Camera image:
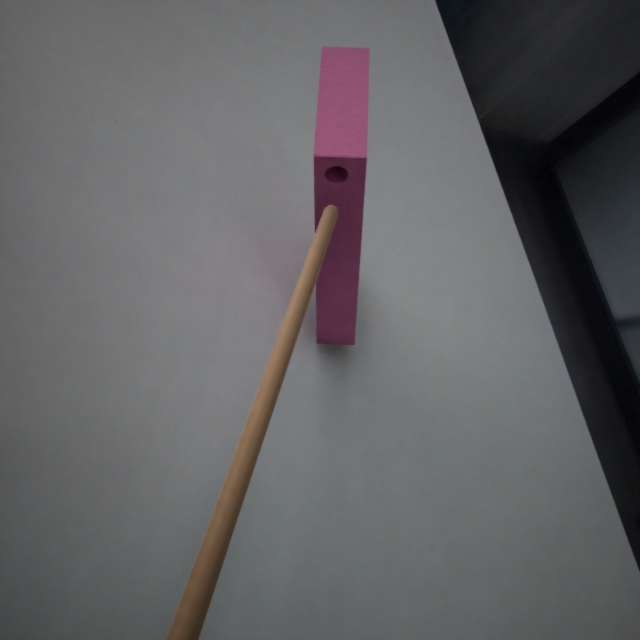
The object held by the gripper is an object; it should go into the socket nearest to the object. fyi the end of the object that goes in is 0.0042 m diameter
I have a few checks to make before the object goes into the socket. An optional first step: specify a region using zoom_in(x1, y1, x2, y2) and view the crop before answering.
zoom_in(240, 130, 390, 280)
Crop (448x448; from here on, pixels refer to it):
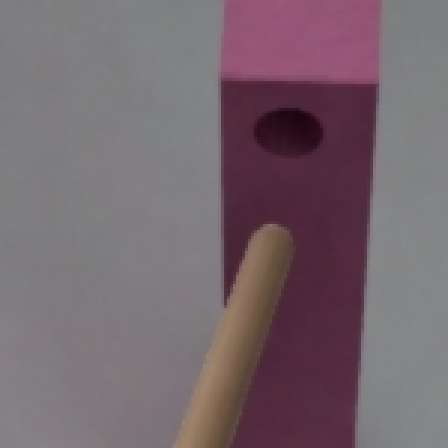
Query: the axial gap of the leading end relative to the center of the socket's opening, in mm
7 mm
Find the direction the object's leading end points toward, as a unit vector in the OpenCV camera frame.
[0.27, -0.84, 0.48]
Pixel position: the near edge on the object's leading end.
(277, 216)
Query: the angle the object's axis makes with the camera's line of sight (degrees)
53°
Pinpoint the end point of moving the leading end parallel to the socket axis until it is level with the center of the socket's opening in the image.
(280, 173)
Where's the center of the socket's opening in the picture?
(288, 133)
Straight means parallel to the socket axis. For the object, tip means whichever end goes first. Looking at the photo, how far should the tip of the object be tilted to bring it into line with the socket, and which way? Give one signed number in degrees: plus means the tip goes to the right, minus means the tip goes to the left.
-13°
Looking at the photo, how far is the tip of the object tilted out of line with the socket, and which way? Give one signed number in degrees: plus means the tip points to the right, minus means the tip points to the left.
13°
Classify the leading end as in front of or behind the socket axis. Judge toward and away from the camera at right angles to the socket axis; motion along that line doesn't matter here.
behind
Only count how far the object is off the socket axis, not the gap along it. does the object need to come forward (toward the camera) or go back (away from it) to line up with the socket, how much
forward, 5 mm
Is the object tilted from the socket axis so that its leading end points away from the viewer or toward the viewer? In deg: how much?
toward, 4°
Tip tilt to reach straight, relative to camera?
4° away from the camera.
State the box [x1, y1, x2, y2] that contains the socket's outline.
[254, 108, 323, 157]
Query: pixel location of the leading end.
(277, 230)
